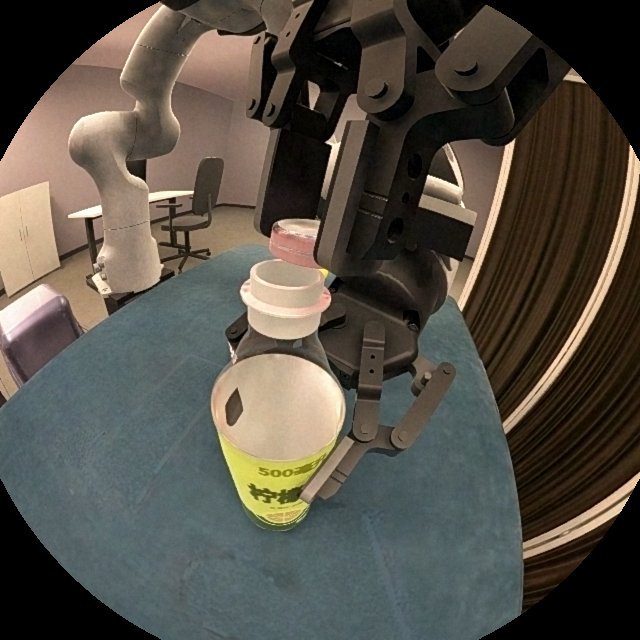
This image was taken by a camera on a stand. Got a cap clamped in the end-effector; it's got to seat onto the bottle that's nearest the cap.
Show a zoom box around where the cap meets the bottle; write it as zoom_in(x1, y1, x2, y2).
zoom_in(230, 170, 440, 380)
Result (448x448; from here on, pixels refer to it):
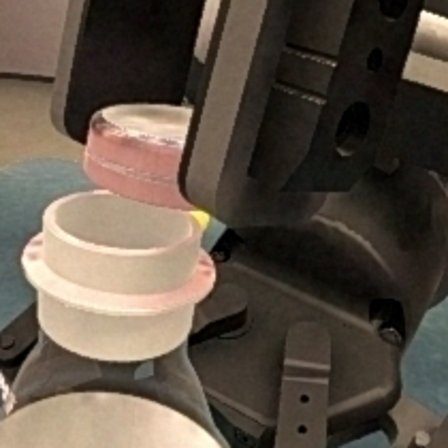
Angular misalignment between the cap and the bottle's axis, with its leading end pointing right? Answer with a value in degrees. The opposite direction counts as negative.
-1
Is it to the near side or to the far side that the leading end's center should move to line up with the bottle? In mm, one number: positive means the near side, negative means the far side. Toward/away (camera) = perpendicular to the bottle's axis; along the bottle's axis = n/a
+1
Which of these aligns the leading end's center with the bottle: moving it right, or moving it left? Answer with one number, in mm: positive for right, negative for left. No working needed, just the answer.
-7
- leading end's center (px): (177, 176)
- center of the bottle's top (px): (123, 217)
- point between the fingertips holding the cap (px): (181, 125)
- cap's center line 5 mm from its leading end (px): (182, 144)
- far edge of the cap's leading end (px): (177, 151)
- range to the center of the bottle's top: 8.2 cm
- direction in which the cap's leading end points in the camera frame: [-0.16, 0.82, 0.54]
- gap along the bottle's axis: 7 mm
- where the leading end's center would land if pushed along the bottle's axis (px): (171, 220)
